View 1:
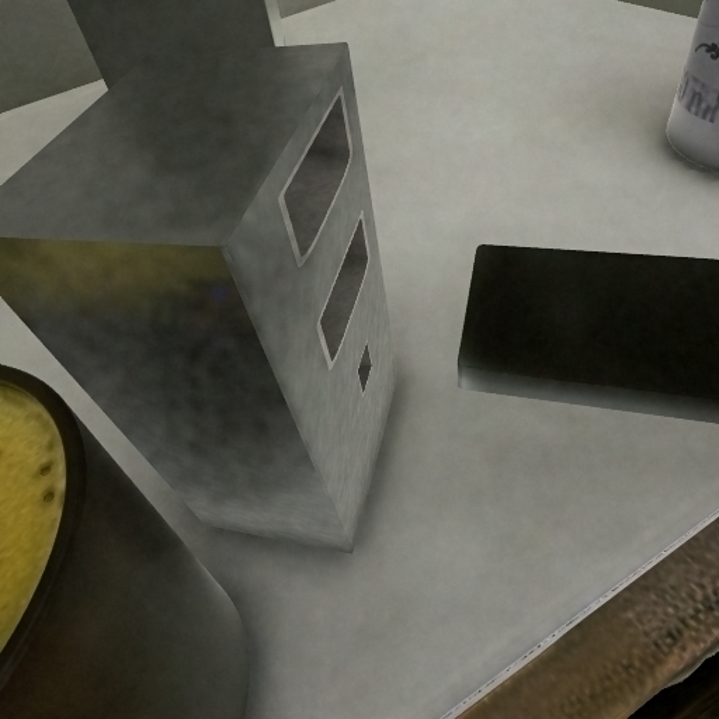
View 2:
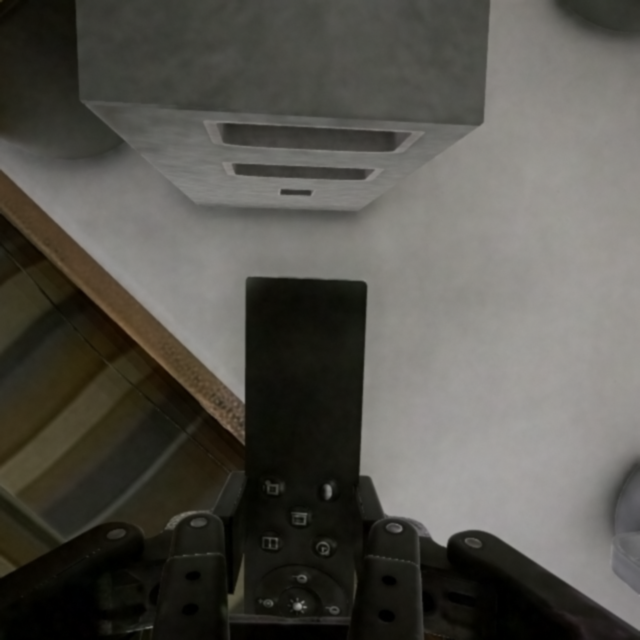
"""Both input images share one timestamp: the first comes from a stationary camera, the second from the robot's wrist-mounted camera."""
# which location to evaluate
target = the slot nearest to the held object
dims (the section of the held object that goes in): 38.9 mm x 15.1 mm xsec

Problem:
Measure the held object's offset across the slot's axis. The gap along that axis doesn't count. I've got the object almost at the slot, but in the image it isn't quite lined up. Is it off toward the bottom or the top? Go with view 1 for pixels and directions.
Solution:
bottom
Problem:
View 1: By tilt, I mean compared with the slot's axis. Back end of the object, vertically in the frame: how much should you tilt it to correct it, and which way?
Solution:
2°, up
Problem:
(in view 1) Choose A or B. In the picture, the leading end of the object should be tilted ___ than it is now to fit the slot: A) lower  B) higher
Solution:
A
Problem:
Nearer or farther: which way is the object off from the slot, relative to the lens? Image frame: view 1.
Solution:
Farther
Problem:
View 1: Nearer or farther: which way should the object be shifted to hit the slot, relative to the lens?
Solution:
Nearer
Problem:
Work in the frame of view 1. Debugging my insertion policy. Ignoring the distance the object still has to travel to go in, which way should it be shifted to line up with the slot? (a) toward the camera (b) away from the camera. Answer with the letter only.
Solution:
a
